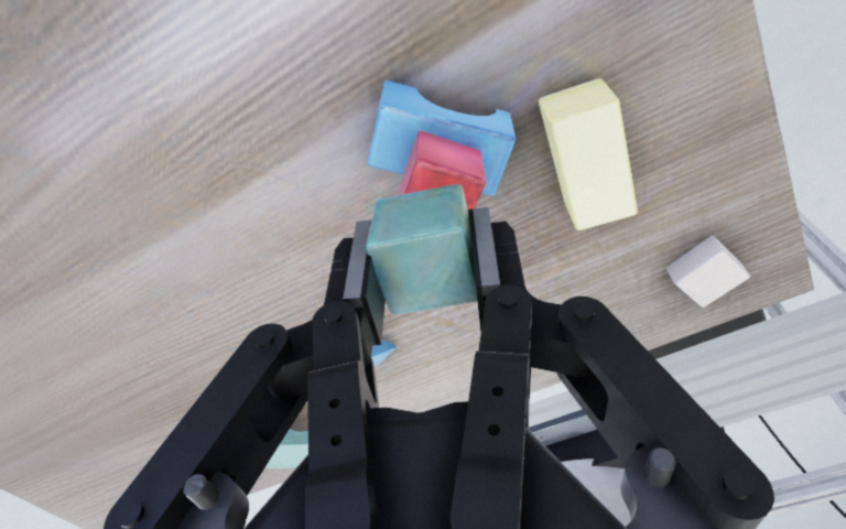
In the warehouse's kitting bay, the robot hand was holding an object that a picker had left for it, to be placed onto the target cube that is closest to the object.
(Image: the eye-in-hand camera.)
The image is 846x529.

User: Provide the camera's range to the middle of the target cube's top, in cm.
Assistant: 21.2 cm
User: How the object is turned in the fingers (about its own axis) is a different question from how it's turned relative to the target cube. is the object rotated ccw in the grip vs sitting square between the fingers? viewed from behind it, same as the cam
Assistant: yes
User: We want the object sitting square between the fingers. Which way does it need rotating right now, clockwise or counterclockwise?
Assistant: It needs rotating clockwise, by 6°.
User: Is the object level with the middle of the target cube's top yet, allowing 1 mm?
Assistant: no
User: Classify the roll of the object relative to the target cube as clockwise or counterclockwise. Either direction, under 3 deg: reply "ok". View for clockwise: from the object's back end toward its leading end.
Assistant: counterclockwise
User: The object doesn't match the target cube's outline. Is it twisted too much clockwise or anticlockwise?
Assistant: anticlockwise
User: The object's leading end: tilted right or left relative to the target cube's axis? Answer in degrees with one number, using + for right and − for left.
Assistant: 1
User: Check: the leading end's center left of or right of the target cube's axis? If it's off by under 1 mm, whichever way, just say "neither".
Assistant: left
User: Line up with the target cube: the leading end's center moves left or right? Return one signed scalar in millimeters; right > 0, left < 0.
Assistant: 5
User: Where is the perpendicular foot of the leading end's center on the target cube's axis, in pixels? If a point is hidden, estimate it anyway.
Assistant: [441, 239]
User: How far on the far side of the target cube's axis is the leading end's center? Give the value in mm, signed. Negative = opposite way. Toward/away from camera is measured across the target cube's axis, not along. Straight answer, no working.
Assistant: -6
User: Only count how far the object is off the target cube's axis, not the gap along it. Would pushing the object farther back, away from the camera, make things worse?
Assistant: No
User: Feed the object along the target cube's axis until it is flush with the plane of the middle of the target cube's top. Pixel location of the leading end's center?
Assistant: [427, 189]
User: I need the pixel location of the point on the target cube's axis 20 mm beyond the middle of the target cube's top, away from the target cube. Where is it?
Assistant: [441, 229]
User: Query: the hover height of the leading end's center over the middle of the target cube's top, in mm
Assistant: 26 mm
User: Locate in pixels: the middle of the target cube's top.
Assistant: [440, 202]
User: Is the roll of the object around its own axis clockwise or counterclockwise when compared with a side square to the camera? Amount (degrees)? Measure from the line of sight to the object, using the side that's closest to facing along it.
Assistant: counterclockwise, 15 deg
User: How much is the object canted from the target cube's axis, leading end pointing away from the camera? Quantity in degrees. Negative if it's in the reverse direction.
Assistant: 0
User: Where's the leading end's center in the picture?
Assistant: [427, 225]
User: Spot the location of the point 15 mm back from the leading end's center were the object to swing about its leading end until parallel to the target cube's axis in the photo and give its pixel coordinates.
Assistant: [427, 250]
